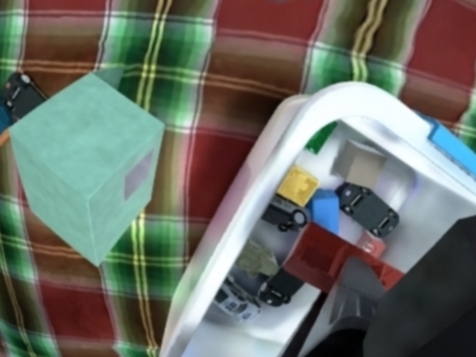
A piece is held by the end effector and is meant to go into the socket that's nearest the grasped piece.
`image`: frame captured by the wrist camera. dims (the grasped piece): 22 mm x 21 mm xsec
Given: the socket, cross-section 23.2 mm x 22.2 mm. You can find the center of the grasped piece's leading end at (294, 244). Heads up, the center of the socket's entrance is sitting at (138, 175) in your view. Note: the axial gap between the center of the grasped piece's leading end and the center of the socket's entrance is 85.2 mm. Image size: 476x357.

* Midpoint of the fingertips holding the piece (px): (345, 271)
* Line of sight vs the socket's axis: 71 degrees

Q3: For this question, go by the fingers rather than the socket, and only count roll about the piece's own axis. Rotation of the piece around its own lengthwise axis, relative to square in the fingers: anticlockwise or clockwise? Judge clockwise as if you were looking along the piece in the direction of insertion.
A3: Anticlockwise

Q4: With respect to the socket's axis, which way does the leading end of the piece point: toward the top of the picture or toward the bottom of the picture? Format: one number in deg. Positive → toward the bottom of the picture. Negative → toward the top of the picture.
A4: -1

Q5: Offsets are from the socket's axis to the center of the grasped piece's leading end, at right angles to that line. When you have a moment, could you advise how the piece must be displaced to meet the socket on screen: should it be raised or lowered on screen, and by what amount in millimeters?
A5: Lowered, 12.5 mm

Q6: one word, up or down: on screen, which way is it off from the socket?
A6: up
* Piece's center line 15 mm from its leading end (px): (320, 259)
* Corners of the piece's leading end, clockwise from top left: (310, 219), (291, 255), (279, 268), (297, 235)

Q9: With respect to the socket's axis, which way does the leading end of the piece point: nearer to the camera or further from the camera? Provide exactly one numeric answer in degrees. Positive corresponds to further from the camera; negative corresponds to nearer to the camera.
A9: 5

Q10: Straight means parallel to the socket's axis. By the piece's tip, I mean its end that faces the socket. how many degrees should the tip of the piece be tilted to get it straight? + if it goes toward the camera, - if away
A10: +5°

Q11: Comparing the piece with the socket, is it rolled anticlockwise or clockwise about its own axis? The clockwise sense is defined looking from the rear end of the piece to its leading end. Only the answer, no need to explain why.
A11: Anticlockwise

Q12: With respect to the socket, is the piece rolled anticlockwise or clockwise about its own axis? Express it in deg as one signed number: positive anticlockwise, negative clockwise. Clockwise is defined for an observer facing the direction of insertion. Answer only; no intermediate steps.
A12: 10

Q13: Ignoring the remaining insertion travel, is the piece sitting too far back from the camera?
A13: No.

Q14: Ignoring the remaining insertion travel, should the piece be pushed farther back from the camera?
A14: Yes.

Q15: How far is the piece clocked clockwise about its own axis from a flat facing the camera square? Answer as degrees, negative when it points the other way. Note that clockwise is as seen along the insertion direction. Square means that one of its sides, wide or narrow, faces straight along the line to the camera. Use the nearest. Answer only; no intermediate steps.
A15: 27
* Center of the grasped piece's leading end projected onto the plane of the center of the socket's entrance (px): (149, 153)
